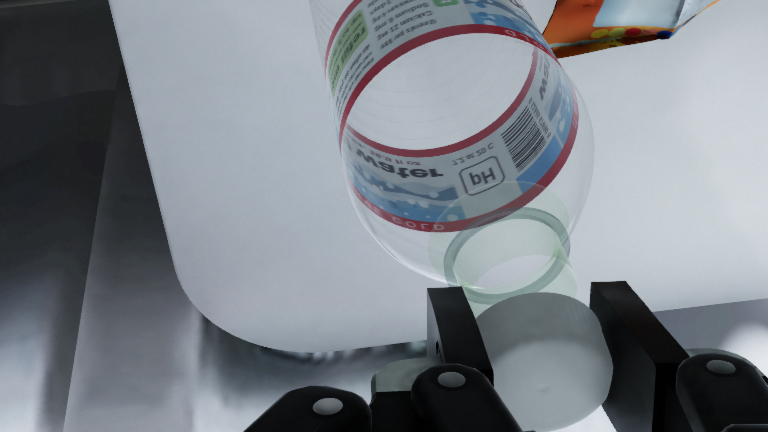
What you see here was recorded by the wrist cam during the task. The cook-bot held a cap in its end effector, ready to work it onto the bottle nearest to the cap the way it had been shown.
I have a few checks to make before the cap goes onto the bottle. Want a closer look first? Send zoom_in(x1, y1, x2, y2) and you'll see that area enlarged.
zoom_in(408, 72, 768, 432)
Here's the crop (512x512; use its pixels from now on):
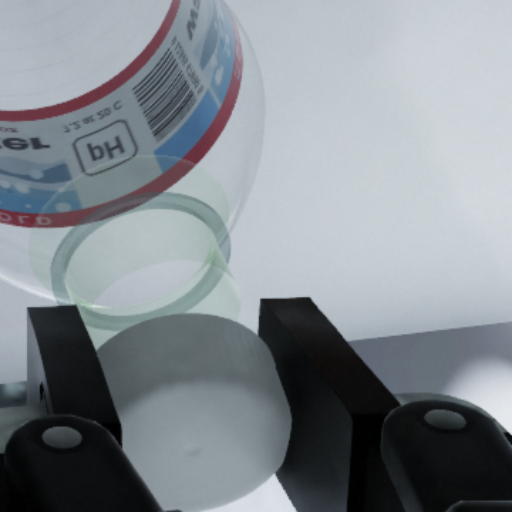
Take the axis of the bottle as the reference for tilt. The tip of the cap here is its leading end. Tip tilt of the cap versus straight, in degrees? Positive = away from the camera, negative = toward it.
+6.5°
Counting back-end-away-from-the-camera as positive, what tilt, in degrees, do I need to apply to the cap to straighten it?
6.5 degrees
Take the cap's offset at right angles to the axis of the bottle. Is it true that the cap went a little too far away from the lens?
No
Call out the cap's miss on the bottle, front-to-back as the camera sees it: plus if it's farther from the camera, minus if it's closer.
-2 mm
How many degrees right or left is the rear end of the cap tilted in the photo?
3.8° left.
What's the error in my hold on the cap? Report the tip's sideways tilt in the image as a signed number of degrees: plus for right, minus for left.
3.8°
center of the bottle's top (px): (142, 268)
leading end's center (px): (175, 388)
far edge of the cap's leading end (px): (198, 452)
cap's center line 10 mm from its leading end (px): (190, 443)
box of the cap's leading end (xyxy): [75, 313, 275, 457]
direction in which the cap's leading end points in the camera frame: [-0.05, -0.59, 0.81]
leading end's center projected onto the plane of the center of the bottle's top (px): (128, 263)
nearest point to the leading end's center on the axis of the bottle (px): (189, 393)
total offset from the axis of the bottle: 3 mm
